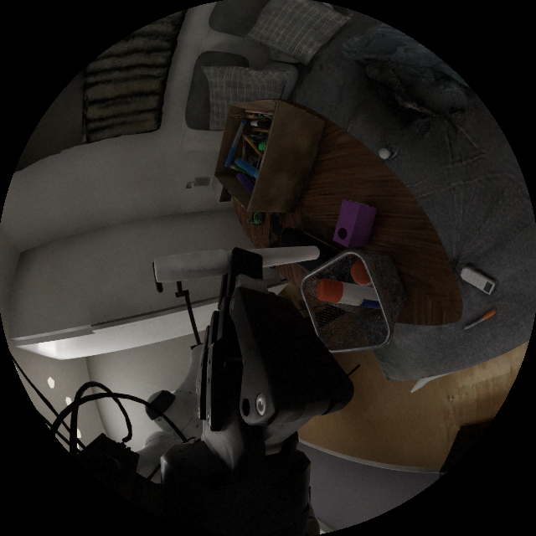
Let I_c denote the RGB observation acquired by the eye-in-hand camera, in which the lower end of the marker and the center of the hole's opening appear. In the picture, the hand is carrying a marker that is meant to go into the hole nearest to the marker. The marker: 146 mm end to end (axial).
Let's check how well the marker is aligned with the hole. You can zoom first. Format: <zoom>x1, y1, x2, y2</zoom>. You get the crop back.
<zoom>280, 190, 420, 330</zoom>
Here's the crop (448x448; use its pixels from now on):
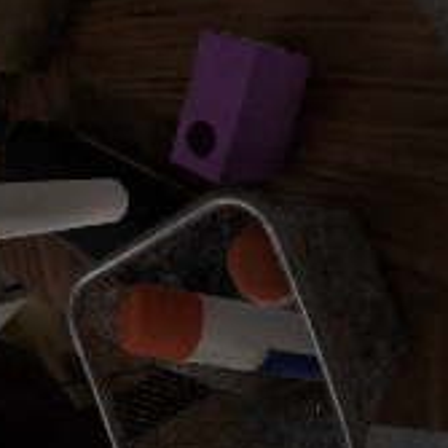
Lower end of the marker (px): [112, 199]
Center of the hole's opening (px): [200, 139]
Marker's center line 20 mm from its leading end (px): [71, 204]
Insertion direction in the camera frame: [0.83, -0.15, 0.53]
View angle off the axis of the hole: 34.1°
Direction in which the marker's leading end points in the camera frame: [0.78, -0.12, 0.61]
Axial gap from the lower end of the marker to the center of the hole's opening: 6.6 cm
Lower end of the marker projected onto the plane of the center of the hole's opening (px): [221, 185]
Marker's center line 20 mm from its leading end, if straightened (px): [67, 206]

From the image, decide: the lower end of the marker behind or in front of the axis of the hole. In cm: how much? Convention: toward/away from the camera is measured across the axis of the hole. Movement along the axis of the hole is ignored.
0.8 cm in front

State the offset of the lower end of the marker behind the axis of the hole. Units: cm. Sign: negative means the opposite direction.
-0.8

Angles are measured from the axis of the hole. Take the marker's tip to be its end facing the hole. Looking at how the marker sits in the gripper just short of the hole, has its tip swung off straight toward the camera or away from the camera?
Its tip has swung 5.4° away from the camera.

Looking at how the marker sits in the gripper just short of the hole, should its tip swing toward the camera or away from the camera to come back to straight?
Its tip should swing 5.4° toward the camera.
